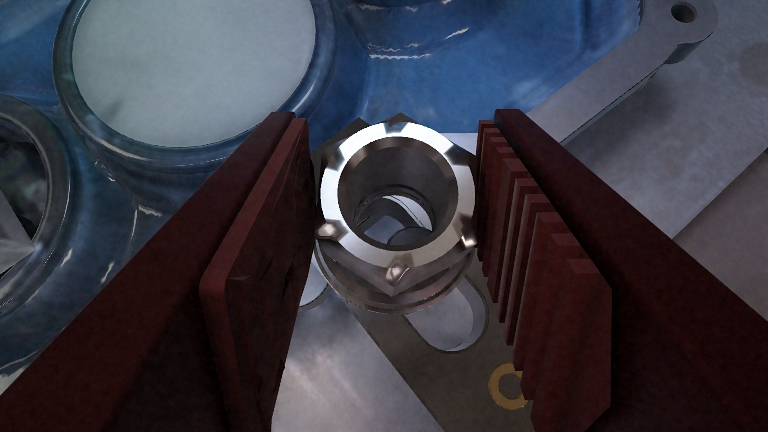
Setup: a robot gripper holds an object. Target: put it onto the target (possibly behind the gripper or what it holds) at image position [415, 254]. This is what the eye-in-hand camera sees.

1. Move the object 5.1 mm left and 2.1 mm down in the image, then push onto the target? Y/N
No. That move goes the wrong way. Shift the object 5.1 mm right and 2.1 mm down in the image. Then push it straight on.
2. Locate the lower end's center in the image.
x=393, y=231
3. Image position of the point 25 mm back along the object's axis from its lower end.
x=397, y=191
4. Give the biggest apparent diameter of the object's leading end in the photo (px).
162 px
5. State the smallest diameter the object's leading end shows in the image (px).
157 px
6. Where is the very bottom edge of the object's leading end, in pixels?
x=394, y=314
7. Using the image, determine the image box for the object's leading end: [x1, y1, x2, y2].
[312, 157, 474, 314]
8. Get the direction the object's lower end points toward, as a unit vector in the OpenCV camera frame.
[0.00, 0.27, 0.96]
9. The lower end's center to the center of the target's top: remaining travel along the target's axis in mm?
Hard to tell from nearly end-on: probably 3 to 14 mm. A side view would settle it.
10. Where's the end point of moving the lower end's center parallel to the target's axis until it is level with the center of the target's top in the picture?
x=393, y=245
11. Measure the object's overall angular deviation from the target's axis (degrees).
1°
